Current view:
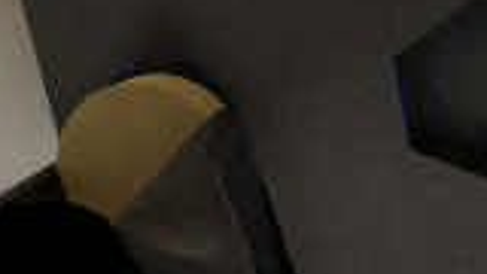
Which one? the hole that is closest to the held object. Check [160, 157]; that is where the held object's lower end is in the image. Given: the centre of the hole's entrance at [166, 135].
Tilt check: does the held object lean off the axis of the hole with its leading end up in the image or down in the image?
down

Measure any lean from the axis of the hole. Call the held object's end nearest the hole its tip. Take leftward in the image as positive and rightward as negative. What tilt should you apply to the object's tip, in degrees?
-7°

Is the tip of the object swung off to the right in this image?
No.

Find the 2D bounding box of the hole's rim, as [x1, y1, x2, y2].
[96, 56, 243, 209]

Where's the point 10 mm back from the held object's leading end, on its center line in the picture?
[144, 169]

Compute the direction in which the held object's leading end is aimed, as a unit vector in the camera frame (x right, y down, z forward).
[0.36, -0.18, 0.91]

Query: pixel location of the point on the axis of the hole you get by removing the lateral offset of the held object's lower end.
[140, 153]
